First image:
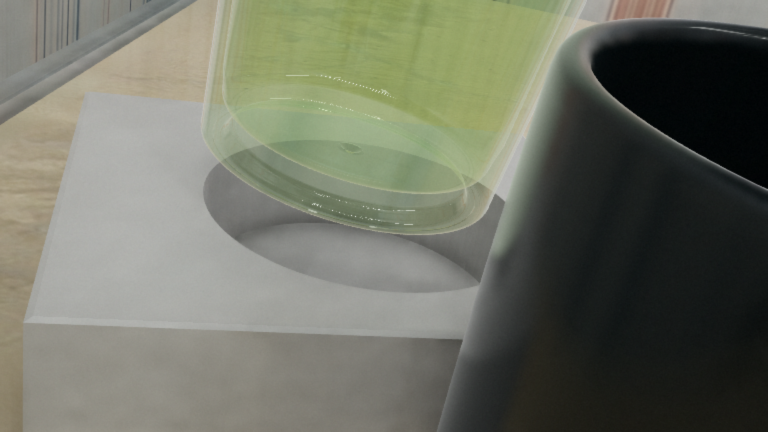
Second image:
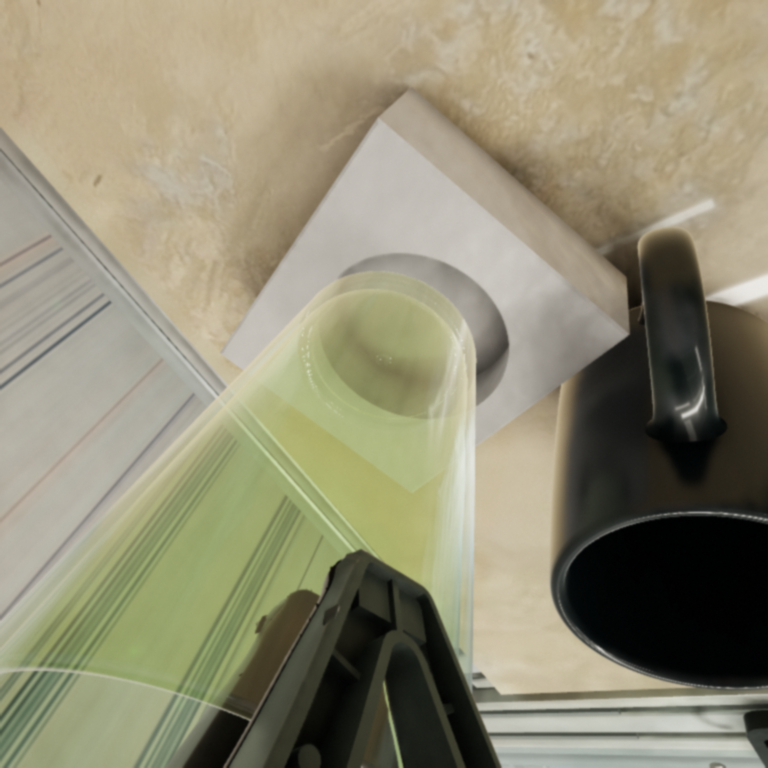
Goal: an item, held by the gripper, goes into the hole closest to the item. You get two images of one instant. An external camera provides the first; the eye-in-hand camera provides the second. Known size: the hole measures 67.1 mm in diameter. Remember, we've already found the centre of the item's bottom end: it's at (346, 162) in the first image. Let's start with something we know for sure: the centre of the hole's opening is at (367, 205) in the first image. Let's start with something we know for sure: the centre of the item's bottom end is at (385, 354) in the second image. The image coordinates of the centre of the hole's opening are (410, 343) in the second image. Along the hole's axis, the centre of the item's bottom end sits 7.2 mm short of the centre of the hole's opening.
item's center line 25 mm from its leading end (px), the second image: (368, 395)
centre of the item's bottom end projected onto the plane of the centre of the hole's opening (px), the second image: (391, 343)
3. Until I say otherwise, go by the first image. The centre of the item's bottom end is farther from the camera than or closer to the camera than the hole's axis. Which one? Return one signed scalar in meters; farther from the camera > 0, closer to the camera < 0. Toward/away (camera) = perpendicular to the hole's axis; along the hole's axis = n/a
0.004
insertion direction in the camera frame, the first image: [-0.18, 0.88, 0.44]
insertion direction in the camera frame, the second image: [0.28, -0.59, 0.76]
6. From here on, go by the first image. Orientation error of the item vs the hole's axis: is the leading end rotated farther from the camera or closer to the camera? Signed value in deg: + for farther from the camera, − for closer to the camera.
-1
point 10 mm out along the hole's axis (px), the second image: (402, 359)
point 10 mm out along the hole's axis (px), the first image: (375, 161)
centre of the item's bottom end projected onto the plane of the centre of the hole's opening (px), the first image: (341, 193)
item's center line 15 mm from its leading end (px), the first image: (366, 95)
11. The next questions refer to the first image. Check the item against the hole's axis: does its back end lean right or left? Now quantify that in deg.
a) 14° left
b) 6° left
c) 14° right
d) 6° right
d
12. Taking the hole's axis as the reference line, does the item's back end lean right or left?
right
